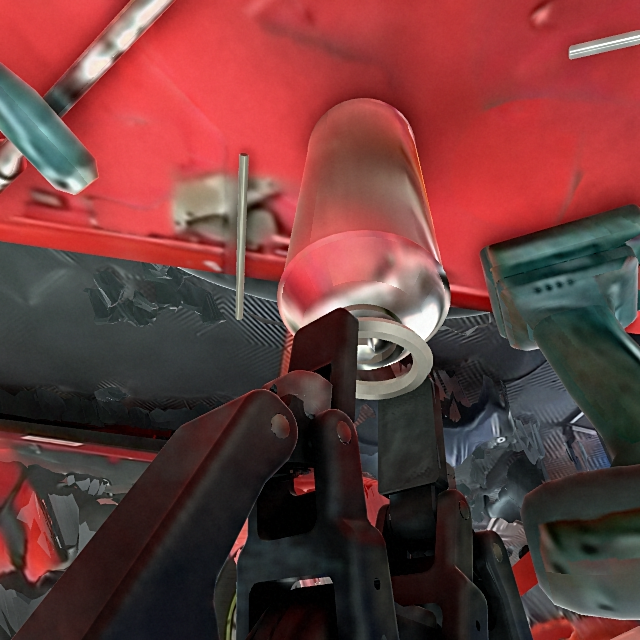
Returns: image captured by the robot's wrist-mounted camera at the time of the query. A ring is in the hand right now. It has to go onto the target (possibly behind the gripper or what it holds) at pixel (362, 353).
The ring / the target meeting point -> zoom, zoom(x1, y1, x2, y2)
zoom(250, 270, 460, 480)
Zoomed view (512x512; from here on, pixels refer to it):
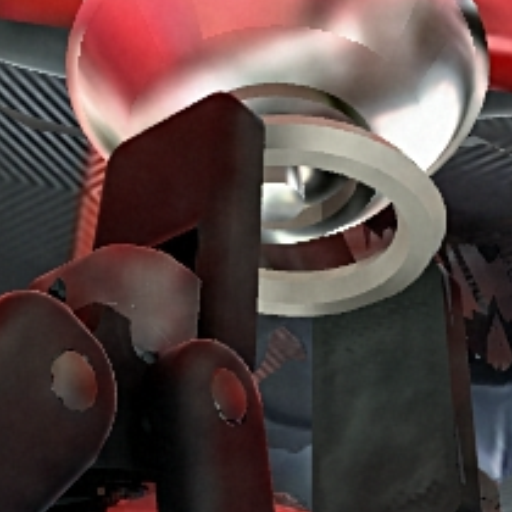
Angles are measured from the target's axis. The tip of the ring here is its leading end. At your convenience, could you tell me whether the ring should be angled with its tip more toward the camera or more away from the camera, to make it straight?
Away
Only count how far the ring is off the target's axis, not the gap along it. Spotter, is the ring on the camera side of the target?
Yes
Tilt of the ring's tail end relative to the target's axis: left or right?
left
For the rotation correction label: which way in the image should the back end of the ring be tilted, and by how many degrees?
Right, 3°
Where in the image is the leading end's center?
(291, 207)
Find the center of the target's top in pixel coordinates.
(275, 202)
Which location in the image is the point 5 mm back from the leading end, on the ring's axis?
(289, 236)
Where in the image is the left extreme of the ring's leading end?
(147, 202)
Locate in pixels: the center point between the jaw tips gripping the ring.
(293, 206)
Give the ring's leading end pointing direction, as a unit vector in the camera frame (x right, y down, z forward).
[0.10, -0.75, 0.65]
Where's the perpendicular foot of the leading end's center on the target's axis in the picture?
(275, 218)
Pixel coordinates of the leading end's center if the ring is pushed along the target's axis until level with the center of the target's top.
(290, 192)
